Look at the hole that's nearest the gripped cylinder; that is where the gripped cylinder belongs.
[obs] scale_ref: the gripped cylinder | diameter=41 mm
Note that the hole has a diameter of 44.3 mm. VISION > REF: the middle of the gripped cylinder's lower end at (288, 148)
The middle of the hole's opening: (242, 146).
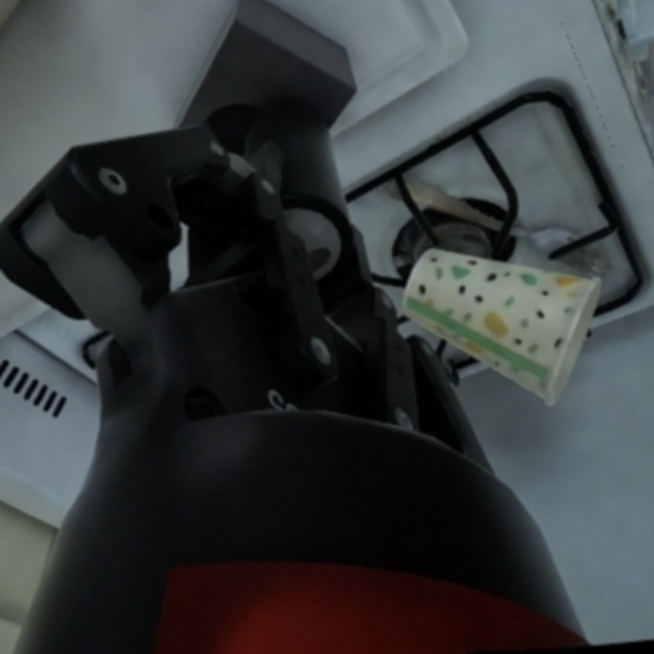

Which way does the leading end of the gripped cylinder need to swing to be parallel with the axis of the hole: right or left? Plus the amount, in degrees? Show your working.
Leading end at (288, 148)
50 mm back along its center line: (290, 193)
If it were straight, that would be at (289, 209)
The difference has a component of 0.6 px left
At about 2.54 px/mm, that's 0.6 / 2.54 = 0.2 mm
Its rear end leans asin(0.2 / 50) = 0° that way
Final answer: 0°

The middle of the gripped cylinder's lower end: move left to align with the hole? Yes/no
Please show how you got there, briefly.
Leading end at (288, 148), hole at (242, 146)
Gap along the axis ≈ 4.2 mm
Pushed straight in, it lands at (288, 144)
Its miss has a component of 45.8 px right
Scale that way ≈ 2.08 px/mm
Offset = 45.8 / 2.08 = 22.0 mm
Final answer: Yes

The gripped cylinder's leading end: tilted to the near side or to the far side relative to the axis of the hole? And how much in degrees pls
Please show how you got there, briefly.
If it were straight, the gripped cylinder would be seen about 29° from end-on
It's seen about 20° from end-on
Its rear end leans 29 - 20 = 9° to the near side, so its leading end points to the far side
Final answer: Far side, 9°
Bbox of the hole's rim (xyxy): [196, 103, 288, 185]
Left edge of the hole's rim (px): (196, 144)
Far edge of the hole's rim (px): (241, 185)
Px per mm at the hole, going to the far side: 1.8
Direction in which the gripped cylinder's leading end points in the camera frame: [0.03, -0.48, 0.88]
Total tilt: 8°
